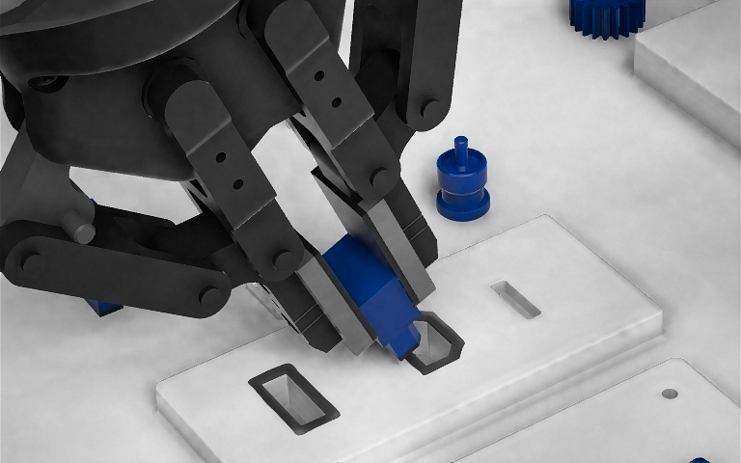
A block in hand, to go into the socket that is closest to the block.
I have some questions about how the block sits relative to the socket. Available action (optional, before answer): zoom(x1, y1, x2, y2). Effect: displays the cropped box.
zoom(280, 223, 520, 463)
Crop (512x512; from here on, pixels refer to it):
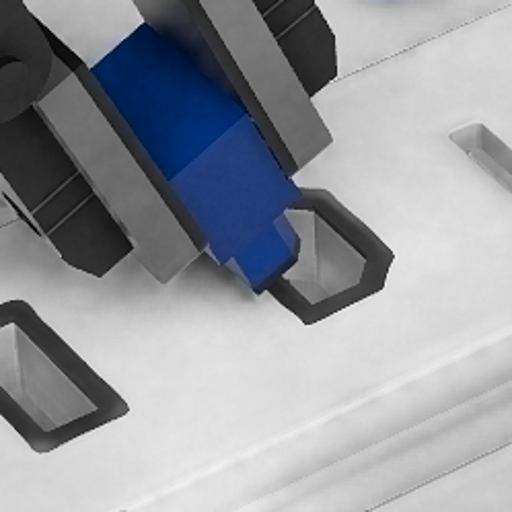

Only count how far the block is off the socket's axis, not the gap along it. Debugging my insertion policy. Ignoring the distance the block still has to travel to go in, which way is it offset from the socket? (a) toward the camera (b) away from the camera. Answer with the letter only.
a

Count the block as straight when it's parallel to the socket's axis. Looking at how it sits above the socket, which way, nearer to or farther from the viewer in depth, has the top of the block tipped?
Toward the viewer

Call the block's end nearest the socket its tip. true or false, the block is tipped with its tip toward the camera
false

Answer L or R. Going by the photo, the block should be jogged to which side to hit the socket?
R

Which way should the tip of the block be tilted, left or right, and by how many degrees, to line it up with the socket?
Left, 20 degrees
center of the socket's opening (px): [304, 247]
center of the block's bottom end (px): [244, 236]
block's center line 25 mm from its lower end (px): [160, 107]
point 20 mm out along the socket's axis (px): [297, 109]
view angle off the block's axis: 43°
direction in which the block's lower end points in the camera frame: [0.38, 0.59, 0.71]
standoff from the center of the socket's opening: 5 mm
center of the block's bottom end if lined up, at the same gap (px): [302, 211]
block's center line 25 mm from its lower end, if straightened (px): [234, 61]
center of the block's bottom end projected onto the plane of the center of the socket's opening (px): [246, 271]
